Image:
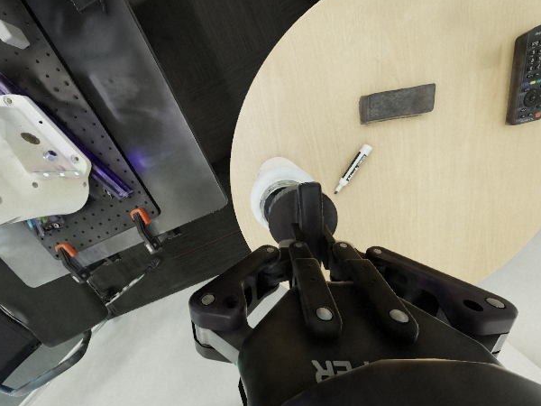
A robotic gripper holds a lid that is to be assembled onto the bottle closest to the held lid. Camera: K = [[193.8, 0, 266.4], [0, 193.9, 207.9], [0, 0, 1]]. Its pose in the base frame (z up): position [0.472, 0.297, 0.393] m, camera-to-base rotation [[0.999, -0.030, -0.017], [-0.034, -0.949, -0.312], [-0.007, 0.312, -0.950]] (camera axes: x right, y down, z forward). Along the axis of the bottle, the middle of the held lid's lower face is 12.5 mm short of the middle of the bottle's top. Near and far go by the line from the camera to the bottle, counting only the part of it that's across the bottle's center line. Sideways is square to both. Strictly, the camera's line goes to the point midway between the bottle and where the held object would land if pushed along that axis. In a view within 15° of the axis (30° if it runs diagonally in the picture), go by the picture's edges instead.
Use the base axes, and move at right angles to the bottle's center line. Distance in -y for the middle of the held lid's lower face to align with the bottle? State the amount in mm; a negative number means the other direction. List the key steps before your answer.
Move right ≈ -11.0 mm, along [0.94, 0.33, 0.00]
Move away from the camera ≈ -5.1 mm, along [0.33, -0.94, 0.00]
y: -11.0 × 0.33 + -5.1 × -0.94 = 1.2 mm
Answer: -1.2
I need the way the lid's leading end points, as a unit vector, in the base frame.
[0.01, 0.01, -1.00]
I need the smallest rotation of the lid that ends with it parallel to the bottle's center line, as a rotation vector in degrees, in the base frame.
[-1, 0, 0]
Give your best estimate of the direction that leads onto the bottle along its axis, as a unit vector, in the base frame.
[0.00, 0.00, -1.00]
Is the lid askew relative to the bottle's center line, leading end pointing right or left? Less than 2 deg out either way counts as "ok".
ok
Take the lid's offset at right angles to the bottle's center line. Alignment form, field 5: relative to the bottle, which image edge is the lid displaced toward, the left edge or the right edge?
Right edge
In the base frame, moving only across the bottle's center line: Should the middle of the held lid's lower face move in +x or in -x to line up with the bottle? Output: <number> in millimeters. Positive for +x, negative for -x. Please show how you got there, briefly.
Move right ≈ -11.0 mm, along [0.94, 0.33, 0.00]
Move away from the camera ≈ -5.1 mm, along [0.33, -0.94, 0.00]
x: -11.0 × 0.94 + -5.1 × 0.33 = -12.0 mm
Answer: -12.0
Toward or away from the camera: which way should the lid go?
Toward the camera
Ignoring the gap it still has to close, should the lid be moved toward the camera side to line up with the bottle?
Yes
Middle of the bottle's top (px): [287, 210]
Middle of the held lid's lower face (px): [299, 214]
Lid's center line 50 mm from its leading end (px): [308, 236]
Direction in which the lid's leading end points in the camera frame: [0.01, -0.32, 0.95]
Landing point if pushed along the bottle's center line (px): [298, 210]
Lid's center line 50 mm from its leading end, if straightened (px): [308, 235]
